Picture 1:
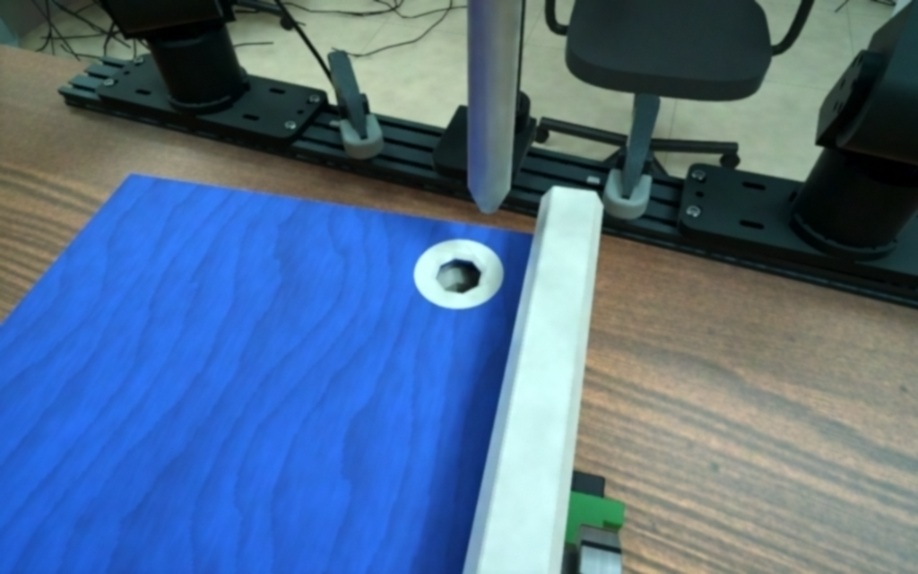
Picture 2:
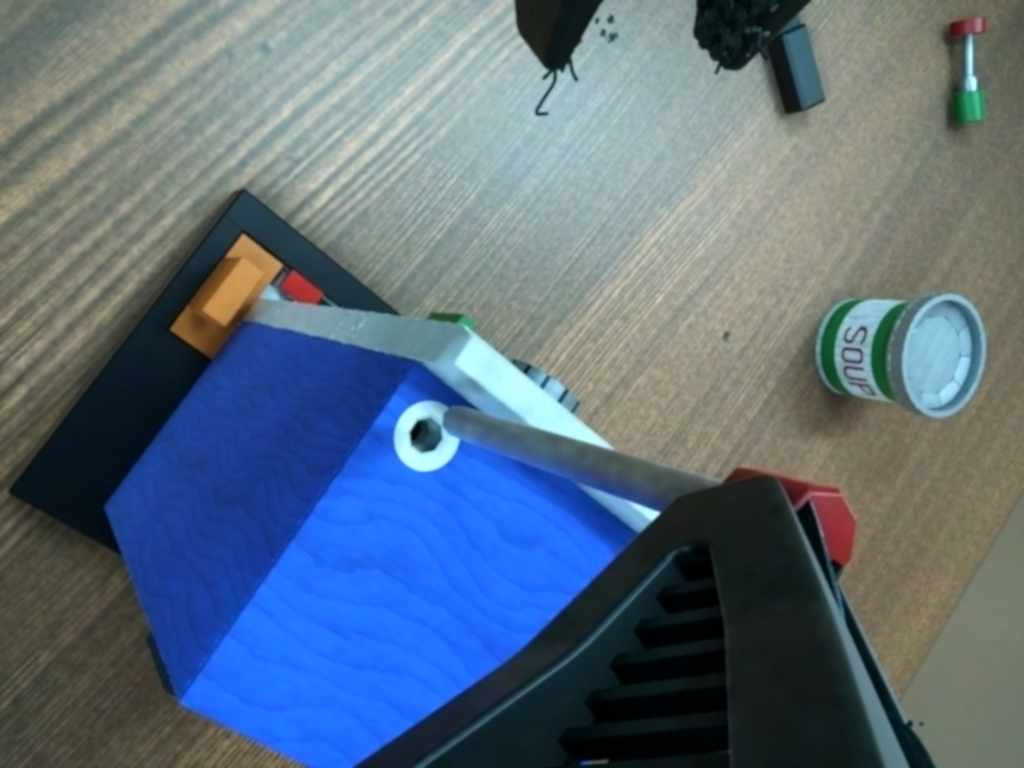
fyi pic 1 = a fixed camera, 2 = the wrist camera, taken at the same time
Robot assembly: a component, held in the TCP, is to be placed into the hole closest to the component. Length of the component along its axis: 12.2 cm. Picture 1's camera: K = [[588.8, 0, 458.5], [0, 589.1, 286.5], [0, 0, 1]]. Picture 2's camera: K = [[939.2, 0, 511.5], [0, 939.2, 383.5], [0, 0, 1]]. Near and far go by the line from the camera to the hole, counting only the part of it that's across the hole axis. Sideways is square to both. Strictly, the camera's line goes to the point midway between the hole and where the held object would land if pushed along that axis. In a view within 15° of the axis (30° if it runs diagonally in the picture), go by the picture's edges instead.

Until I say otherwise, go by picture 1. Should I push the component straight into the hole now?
No. Tilt the component's back end 2 deg closer to the camera, pivoting on its leading end. Shift the component 6 mm left and 3 mm closer to the camera. Then slide it straight in.
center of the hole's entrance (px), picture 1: (458, 272)
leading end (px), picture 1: (488, 208)
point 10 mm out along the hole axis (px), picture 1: (457, 238)
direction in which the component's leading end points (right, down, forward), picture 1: [0.02, 0.65, 0.76]
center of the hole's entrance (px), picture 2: (427, 436)
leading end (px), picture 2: (448, 418)
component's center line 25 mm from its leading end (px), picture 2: (492, 432)
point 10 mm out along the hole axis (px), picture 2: (443, 442)
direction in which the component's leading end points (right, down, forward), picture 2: [-0.44, -0.09, 0.89]
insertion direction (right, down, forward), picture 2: [-0.47, -0.11, 0.88]
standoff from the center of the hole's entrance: 14 mm
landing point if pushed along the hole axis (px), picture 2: (425, 410)
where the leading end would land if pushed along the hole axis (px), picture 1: (487, 259)

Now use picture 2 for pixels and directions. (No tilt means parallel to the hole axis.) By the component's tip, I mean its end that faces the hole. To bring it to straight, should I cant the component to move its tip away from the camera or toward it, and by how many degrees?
Tip toward the camera, 2°
